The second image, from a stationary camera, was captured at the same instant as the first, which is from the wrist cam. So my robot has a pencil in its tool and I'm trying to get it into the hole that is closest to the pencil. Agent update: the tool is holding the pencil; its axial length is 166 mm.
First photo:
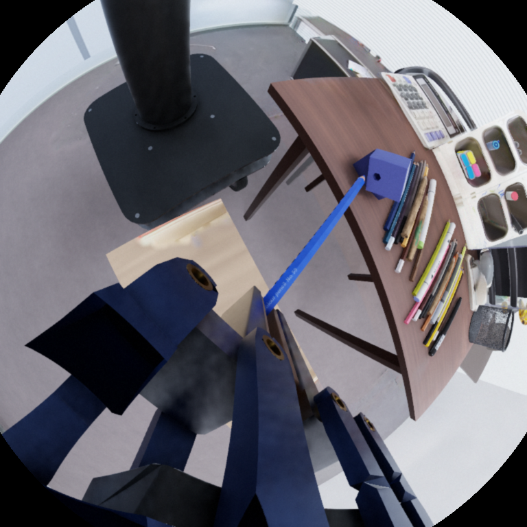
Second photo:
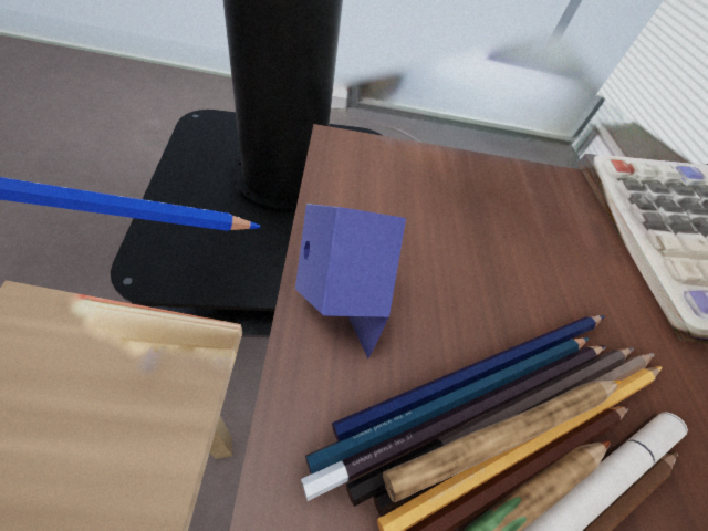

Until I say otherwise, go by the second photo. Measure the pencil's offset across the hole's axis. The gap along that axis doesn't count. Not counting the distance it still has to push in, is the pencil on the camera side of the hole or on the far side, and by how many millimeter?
On the far side, 6.7 mm.
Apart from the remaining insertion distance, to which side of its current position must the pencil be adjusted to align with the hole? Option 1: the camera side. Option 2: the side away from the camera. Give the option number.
1
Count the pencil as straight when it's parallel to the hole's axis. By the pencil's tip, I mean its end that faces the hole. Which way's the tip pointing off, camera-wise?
Away from the camera.
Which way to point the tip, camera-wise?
Toward the camera.
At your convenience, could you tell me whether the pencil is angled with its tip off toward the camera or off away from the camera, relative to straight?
Away
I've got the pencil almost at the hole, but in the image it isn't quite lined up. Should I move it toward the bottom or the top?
bottom
